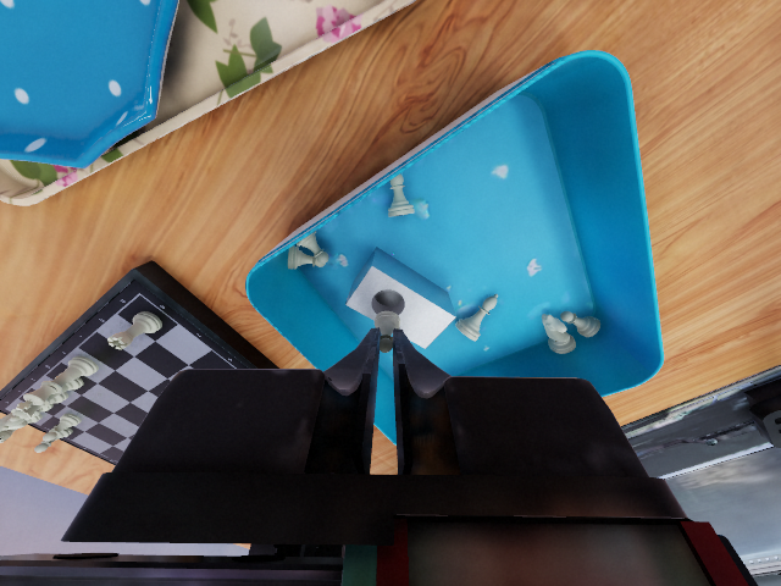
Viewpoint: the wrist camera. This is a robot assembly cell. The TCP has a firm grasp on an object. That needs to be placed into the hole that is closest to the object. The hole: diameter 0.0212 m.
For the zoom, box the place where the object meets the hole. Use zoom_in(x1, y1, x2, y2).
zoom_in(330, 250, 460, 380)
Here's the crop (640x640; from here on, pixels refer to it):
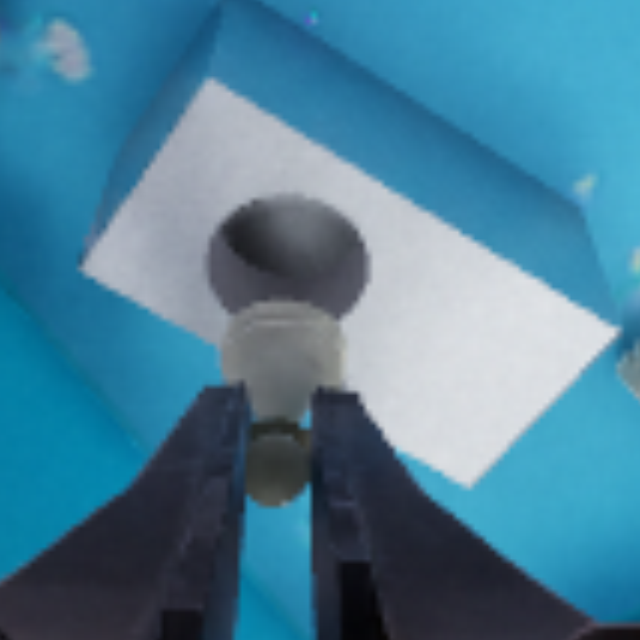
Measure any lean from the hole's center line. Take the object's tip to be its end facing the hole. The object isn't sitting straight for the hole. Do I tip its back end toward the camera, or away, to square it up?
Toward
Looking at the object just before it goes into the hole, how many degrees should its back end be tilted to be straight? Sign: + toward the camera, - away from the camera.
+11°
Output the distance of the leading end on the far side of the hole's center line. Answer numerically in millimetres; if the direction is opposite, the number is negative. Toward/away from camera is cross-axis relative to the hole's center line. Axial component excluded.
9.0
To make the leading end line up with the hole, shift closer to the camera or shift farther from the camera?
Closer
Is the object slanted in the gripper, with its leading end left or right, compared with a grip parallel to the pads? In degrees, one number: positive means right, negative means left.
3
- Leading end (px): [284, 344]
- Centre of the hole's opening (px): [287, 267]
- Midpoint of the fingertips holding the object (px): [276, 377]
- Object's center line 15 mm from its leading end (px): [277, 434]
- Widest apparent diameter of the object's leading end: 125 px
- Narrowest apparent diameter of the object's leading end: 88 px
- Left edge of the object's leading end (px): [222, 339]
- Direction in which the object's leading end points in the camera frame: [0.05, -0.64, 0.77]
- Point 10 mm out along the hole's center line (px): [284, 311]
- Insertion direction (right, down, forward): [0.03, -0.49, 0.87]
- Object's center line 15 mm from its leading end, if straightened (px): [279, 417]
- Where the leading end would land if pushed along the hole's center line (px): [285, 325]
